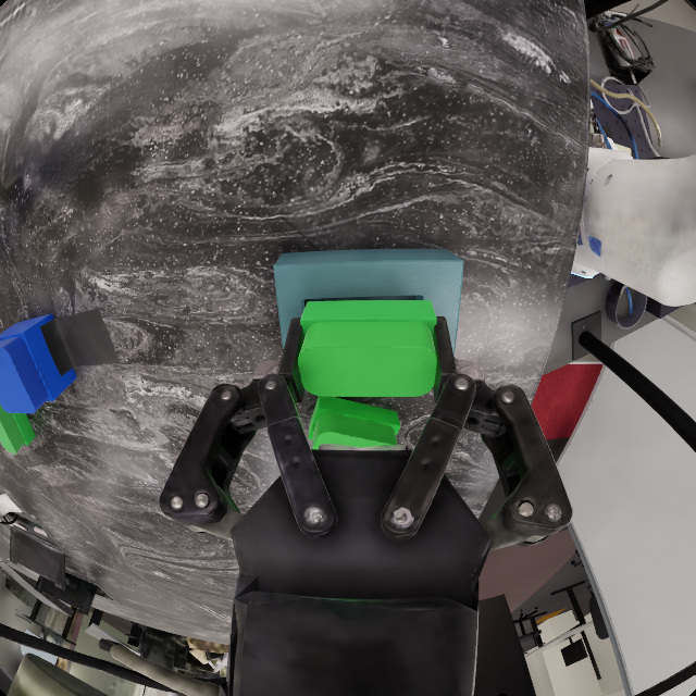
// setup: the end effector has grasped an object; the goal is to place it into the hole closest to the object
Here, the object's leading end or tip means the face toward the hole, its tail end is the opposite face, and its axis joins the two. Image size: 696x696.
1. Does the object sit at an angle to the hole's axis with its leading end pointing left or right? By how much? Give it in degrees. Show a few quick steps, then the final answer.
Leading end at [369, 326]
30 mm back along its center line: [367, 361]
If it were straight, that would be at [376, 353]
The difference has a component of 9.6 px left
At about 2.24 px/mm, that's 9.6 / 2.24 = 4.3 mm
Its tail end leans asin(4.3 / 30) = 8° that way, so its leading end points right
Answer: Right, 8°
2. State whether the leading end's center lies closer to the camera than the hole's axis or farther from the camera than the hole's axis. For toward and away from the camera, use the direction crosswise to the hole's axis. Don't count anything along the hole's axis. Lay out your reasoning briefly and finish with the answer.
Leading end at [369, 326], hole at [363, 326]
Gap along the axis ≈ 10.9 mm
Pushed straight in, it lands at [367, 318]
Its miss has a component of 6.7 px closer to the camera
Scale that way ≈ 1.65 px/mm
Offset = 6.7 / 1.65 = 4.1 mm
Answer: Closer
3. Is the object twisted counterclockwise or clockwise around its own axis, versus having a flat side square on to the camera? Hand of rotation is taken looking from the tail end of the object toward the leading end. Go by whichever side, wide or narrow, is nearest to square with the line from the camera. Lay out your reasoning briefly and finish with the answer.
Across its leading end, its midline runs from [310, 327] to [429, 326]
Square to the camera, that would run from [309, 324] to [429, 329]
So it's rolled about 3° counterclockwise
Answer: Counterclockwise
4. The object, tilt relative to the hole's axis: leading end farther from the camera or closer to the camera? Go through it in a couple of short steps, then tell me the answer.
Leading end at [369, 326]
30 mm back along its center line: [367, 361]
If it were straight, that would be at [376, 353]
The difference has a component of 6.4 px farther from the camera
At about 1.95 px/mm, that's 6.4 / 1.95 = 3.3 mm
Its tail end leans asin(3.3 / 30) = 6° that way, so its leading end points closer to the camera
Answer: Closer
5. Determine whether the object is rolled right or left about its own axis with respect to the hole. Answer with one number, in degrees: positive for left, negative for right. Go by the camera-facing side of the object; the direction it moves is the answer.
1
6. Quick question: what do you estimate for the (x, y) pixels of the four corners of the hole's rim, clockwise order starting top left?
[300, 299], [423, 295], [419, 351], [306, 357]
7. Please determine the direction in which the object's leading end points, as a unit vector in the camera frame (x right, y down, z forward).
[0.08, -0.57, 0.82]
